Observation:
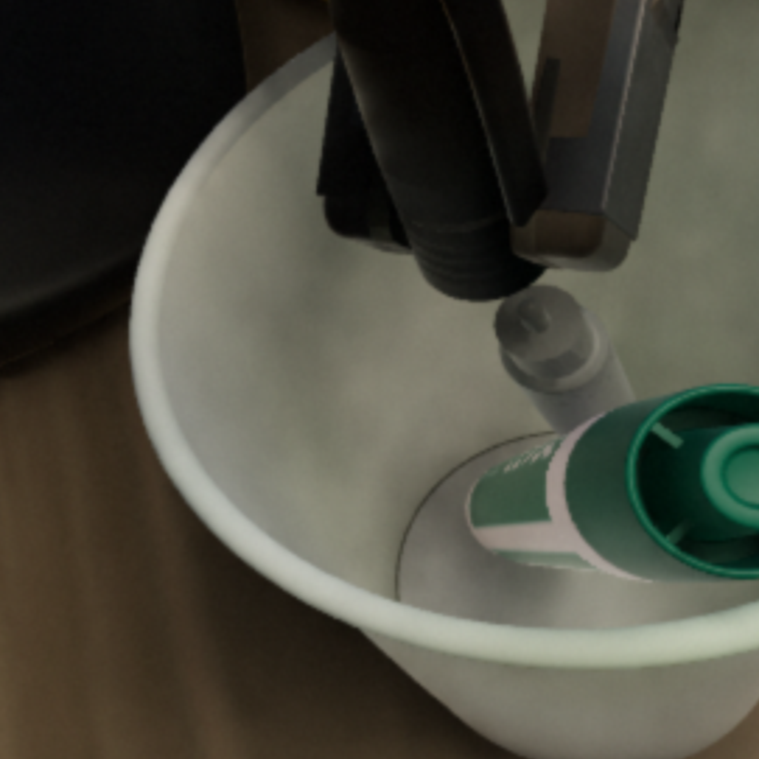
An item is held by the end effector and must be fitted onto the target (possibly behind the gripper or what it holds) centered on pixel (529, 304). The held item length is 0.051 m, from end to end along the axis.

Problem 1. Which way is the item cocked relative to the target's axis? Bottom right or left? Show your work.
Bottom at (484, 245)
30 mm back along its center line: (426, 55)
If it were straight, that would be at (446, 28)
The difference has a component of 23.2 px left
At about 14.4 px/mm, that's 23.2 / 14.4 = 1.6 mm
Its tail end leans asin(1.6 / 30) = 3° that way, so its bottom points right
Answer: Right
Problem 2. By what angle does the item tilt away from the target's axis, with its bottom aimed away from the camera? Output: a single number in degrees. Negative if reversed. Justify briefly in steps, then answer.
Bottom at (484, 245)
30 mm back along its center line: (426, 55)
If it were straight, that would be at (446, 28)
The difference has a component of 20.7 px toward the camera
At about 9.54 px/mm, that's 20.7 / 9.54 = 2.2 mm
Its tail end leans asin(2.2 / 30) = 4° that way, so its bottom points away from the camera
Answer: 4
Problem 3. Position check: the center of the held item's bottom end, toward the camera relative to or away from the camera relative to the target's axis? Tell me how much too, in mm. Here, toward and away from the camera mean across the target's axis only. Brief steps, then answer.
Bottom at (484, 245), target at (529, 304)
Gap along the axis ≈ 19.9 mm
Pushed straight on, it lands at (502, 348)
Its miss has a component of 40.3 px toward the camera
Scale that way ≈ 7.94 px/mm
Offset = 40.3 / 7.94 = 5.1 mm
Answer: Toward, 5.1 mm
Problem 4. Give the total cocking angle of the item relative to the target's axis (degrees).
5 degrees
